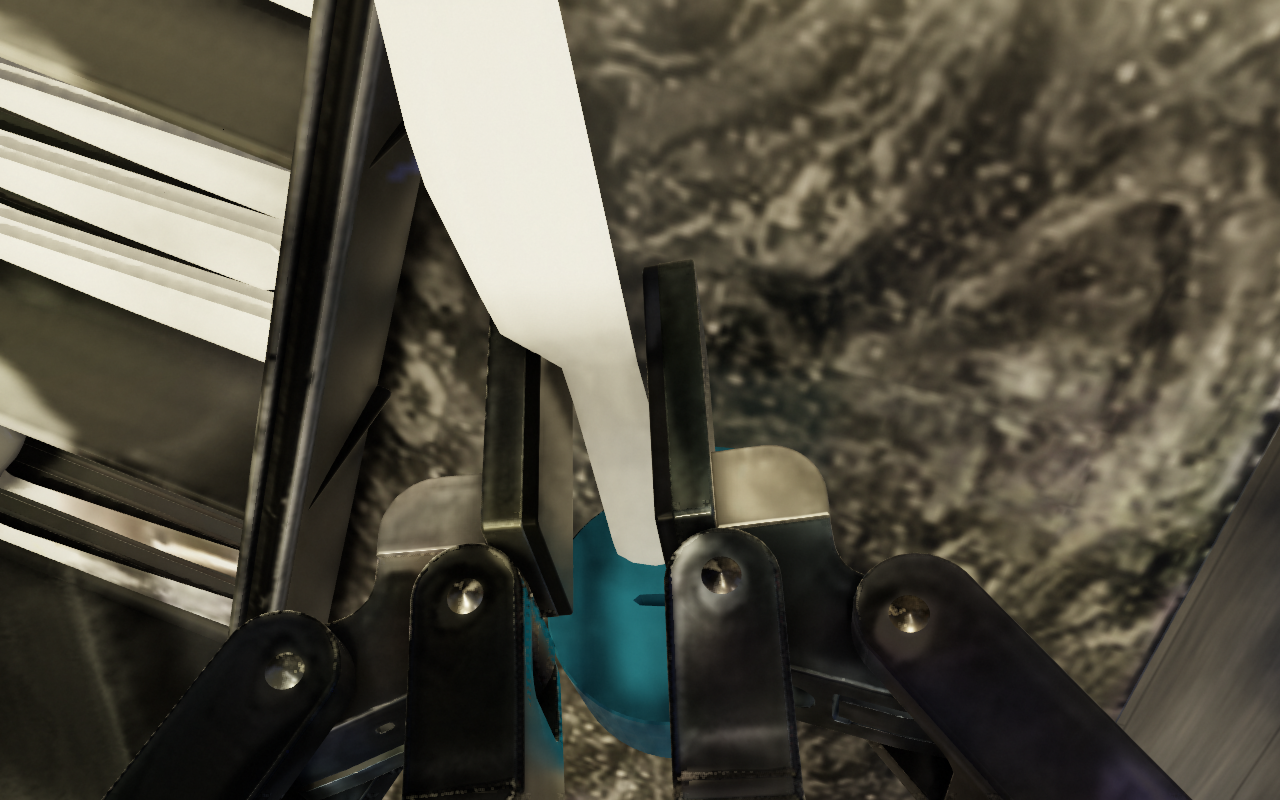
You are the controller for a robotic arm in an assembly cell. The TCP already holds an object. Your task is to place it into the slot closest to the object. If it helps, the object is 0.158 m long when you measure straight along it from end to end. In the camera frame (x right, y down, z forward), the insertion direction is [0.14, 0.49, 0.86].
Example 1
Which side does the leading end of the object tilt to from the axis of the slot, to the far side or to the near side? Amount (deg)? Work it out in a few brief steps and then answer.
If it were straight, the object would be seen about 23° from end-on
It's seen about 18° from end-on
Its rear end leans 23 - 18 = 5° to the near side, so its leading end points to the far side
=> Far side, 5°

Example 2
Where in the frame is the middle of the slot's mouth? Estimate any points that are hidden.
(668, 599)

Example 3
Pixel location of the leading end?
(656, 561)

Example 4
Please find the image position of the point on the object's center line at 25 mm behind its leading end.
(639, 515)

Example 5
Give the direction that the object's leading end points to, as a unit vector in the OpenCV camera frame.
[0.12, 0.42, 0.90]

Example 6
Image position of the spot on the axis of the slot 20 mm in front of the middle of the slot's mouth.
(655, 560)

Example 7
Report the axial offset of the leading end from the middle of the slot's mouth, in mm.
18.6 mm

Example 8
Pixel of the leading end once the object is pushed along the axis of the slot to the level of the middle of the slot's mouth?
(668, 598)

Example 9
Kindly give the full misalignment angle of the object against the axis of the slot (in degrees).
5°
